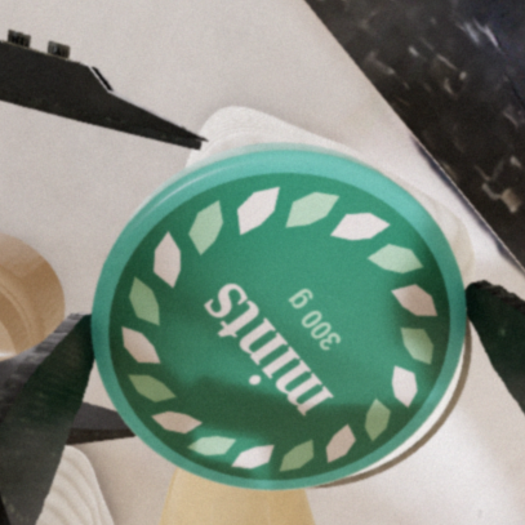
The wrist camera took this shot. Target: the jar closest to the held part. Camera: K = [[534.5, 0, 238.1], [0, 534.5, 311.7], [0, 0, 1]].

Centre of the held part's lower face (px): (275, 323)
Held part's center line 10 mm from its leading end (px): (278, 340)
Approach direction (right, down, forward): [-0.02, -0.40, 0.92]
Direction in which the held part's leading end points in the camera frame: [-0.01, -0.40, 0.92]
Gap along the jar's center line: 7.8 mm
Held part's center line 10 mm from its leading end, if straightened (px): (278, 340)
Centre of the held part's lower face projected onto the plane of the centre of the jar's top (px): (272, 310)
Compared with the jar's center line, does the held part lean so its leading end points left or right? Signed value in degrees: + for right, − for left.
0
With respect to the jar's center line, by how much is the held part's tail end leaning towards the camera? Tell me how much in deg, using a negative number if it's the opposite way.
0
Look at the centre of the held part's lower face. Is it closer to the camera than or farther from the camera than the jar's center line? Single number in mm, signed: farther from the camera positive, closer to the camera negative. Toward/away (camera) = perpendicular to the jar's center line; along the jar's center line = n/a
-20.9
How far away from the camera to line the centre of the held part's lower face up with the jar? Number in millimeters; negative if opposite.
20.9
